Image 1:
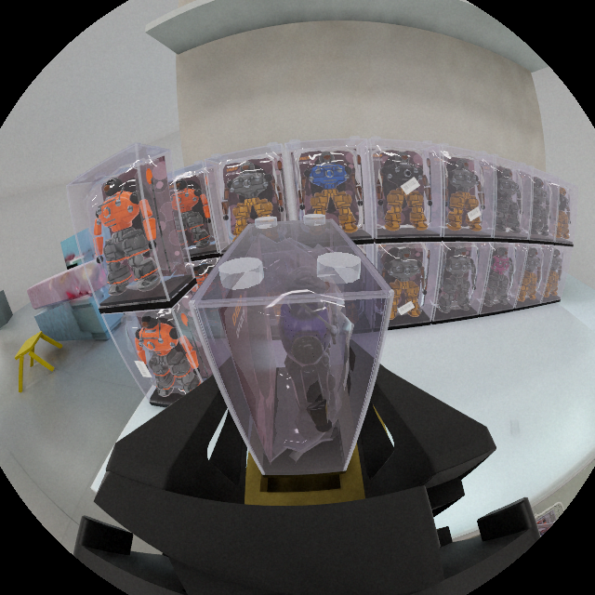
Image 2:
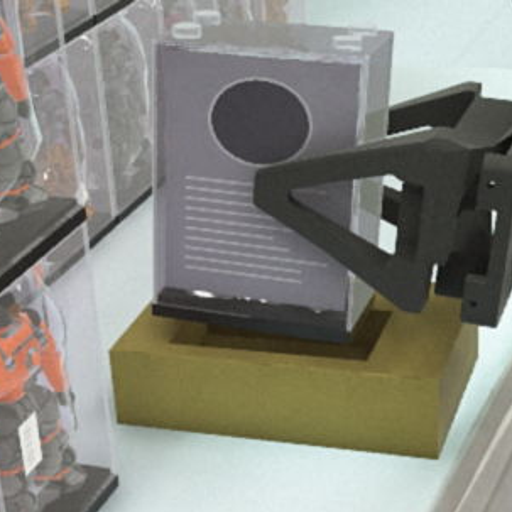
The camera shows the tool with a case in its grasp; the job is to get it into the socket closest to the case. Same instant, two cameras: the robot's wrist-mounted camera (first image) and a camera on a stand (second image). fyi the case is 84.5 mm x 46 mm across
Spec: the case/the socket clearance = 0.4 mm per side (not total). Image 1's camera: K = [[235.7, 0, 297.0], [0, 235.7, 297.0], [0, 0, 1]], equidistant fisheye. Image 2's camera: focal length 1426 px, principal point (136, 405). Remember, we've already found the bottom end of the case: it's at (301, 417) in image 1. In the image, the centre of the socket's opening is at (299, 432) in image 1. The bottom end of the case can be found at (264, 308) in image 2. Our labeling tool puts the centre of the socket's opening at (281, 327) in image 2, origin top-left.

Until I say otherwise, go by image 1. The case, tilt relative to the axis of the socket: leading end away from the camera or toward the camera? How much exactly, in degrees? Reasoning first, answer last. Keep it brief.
If it were straight, the case would be seen about 36° from end-on
It's seen about 31° from end-on
Its top leans 36 - 31 = 5° toward the camera, so its leading end points away from the camera
Answer: away, 5 deg

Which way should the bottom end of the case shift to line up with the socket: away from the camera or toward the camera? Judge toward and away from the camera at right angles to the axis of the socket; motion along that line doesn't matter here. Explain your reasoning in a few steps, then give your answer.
Image 1: leading end at (301, 417), socket at (299, 432)
Image 2: leading end at (264, 308), socket at (281, 327)
Let g be the gap along the axis, d the offset away from image 1's camera, and s the offset to the right in image 1
s ≈ 3.1 mm
In image 1 it looks 9.8 mm out along the axis: 0.53 g + 0.85 d - 0.02 s = 9.8
In image 2 it looks 8.2 mm out along the axis: 0.9 g + 0.08 d + 0.43 s = 8.2
Solving: g = 7.0 mm, d = 7.2 mm
Answer: toward

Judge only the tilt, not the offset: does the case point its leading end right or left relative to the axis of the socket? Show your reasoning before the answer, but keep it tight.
Leading end at (301, 417)
50 mm back along its center line: (298, 367)
If it were straight, that would be at (292, 363)
The difference has a component of 4.8 px right
At about 1.93 px/mm, that's 4.8 / 1.93 = 2.5 mm
Its top leans asin(2.5 / 50) = 3° that way, so its leading end points left
Answer: left

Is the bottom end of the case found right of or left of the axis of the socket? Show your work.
Leading end at (301, 417), socket at (299, 432)
Gap along the axis ≈ 7.0 mm
Pushed straight in, it lands at (302, 423)
Its miss has a component of 4.7 px right
Scale that way ≈ 1.49 px/mm
Offset = 4.7 / 1.49 = 3.2 mm
Answer: right
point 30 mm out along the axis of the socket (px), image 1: (294, 406)
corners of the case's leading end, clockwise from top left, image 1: (270, 373), (328, 370), (345, 473), (263, 477)
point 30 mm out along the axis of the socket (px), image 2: (277, 262)
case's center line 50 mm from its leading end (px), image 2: (268, 196)
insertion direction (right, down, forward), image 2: [0.10, 0.87, 0.48]
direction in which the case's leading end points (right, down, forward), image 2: [0.01, 0.89, 0.46]
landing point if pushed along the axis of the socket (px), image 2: (265, 323)
